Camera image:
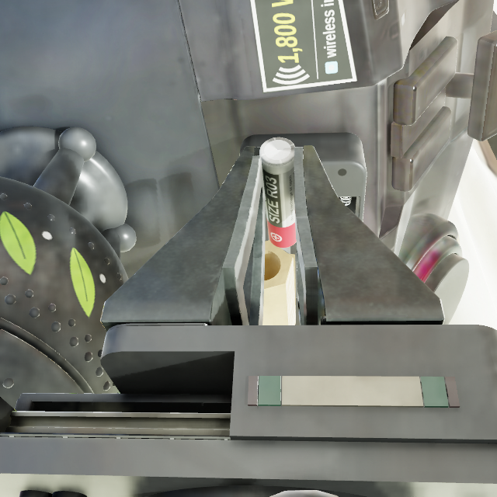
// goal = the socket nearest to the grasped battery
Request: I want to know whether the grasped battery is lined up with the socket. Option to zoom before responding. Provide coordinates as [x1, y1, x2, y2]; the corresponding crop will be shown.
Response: [200, 150, 350, 300]
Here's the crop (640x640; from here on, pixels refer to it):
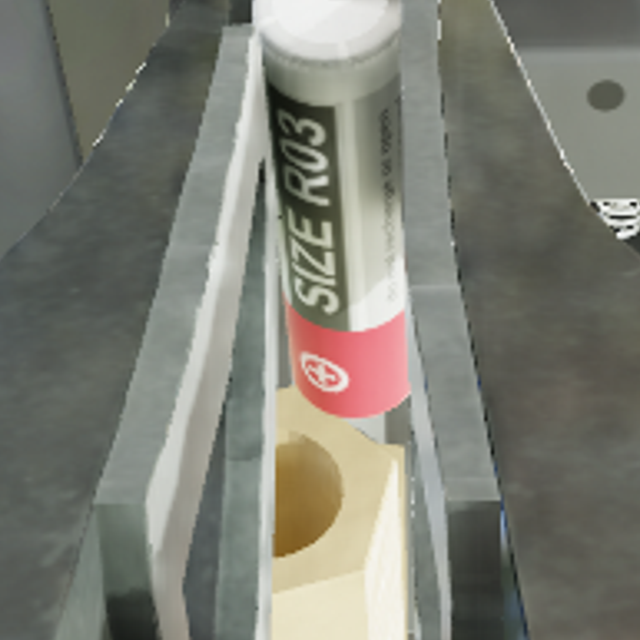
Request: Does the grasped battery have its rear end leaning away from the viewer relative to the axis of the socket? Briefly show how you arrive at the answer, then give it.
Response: If it were straight, the grasped battery would be seen about 36° from end-on
It's seen about 34° from end-on
Its rear end leans 36 - 34 = 2° toward the viewer, so its leading end points away from the viewer
=> no
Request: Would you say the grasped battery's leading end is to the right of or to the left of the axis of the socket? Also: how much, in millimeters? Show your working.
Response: Leading end at (356, 377), socket at (264, 492)
Gap along the axis ≈ 16.3 mm
Pushed straight in, it lands at (363, 488)
Its miss has a component of 99.1 px to the right
Scale that way ≈ 11.6 px/mm
Offset = 99.1 / 11.6 = 8.5 mm
=> right, 8.5 mm
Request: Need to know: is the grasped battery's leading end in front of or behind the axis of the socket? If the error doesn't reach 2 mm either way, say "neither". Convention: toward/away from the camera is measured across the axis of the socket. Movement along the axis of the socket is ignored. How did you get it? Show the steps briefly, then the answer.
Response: Leading end at (356, 377), socket at (264, 492)
Gap along the axis ≈ 16.3 mm
Pushed straight in, it lands at (363, 488)
Its miss has a component of 5.5 px toward the viewer
Scale that way ≈ 9.65 px/mm
Offset = 5.5 / 9.65 = 0.6 mm
=> neither
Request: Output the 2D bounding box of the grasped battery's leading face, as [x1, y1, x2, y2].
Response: [295, 326, 418, 429]
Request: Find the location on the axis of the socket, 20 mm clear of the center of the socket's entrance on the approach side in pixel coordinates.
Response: (247, 353)
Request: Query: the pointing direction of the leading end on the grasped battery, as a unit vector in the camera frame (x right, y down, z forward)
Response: [0.09, 0.54, 0.84]
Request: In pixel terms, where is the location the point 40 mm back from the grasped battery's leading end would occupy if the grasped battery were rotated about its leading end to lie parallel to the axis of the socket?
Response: (335, 27)
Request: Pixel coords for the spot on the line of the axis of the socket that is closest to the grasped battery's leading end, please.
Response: (251, 381)
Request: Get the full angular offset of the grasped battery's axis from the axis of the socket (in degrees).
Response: 2 degrees
